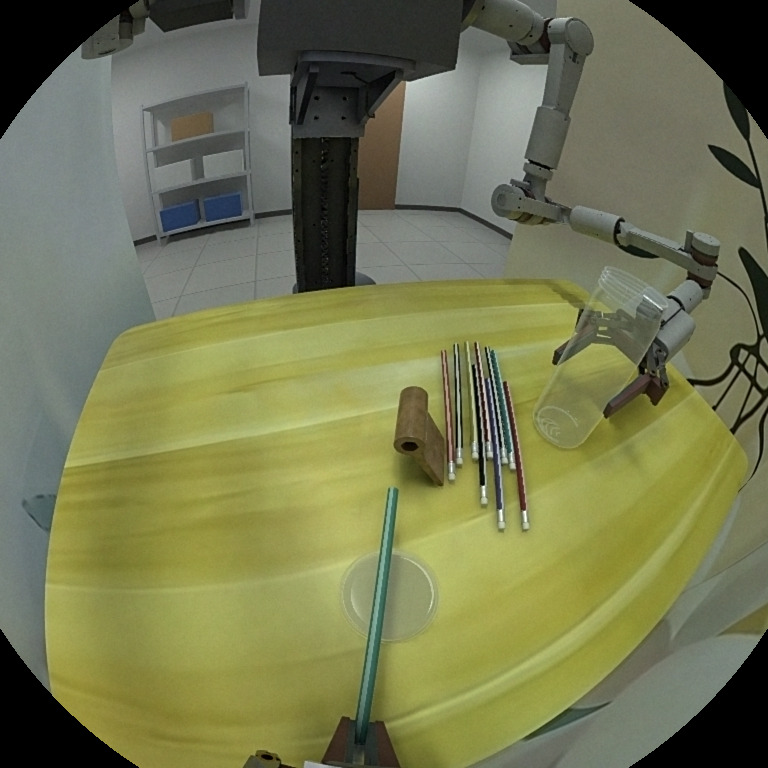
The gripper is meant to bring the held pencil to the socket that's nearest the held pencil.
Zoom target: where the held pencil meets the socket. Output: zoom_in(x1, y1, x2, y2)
zoom_in(320, 400, 450, 530)
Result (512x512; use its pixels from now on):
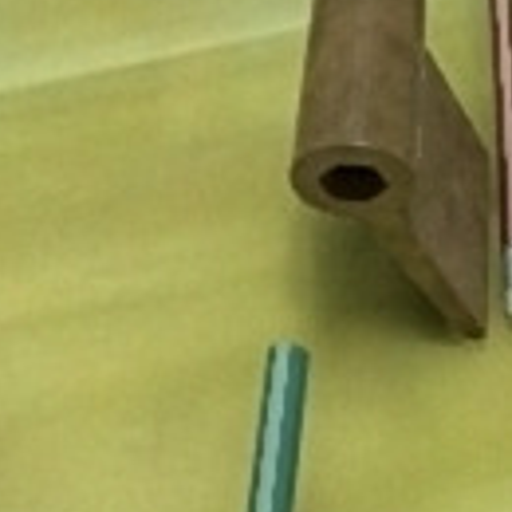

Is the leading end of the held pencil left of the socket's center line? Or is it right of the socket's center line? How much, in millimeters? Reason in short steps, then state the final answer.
Leading end at [288, 353], socket at [353, 183]
Gap along the axis ≈ 31.9 mm
Pushed straight in, it lands at [307, 204]
Its miss has a component of 42.8 px left
Scale that way ≈ 5.4 px/mm
Offset = 42.8 / 5.4 = 7.9 mm
Answer: Left, 7.9 mm

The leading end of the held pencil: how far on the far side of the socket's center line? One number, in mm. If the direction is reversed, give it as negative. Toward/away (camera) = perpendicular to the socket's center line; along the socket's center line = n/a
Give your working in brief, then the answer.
Leading end at [288, 353], socket at [353, 183]
Gap along the axis ≈ 31.9 mm
Pushed straight in, it lands at [307, 204]
Its miss has a component of 25.5 px away from the camera
Scale that way ≈ 3.07 px/mm
Offset = 25.5 / 3.07 = 8.3 mm
Answer: 8.3

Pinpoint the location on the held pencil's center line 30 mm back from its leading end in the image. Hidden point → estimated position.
[270, 509]

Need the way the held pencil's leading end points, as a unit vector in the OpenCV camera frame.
[0.11, -0.64, 0.76]

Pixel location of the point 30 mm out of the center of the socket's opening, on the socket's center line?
[338, 326]

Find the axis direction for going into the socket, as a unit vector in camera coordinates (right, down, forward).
[0.13, -0.68, 0.72]
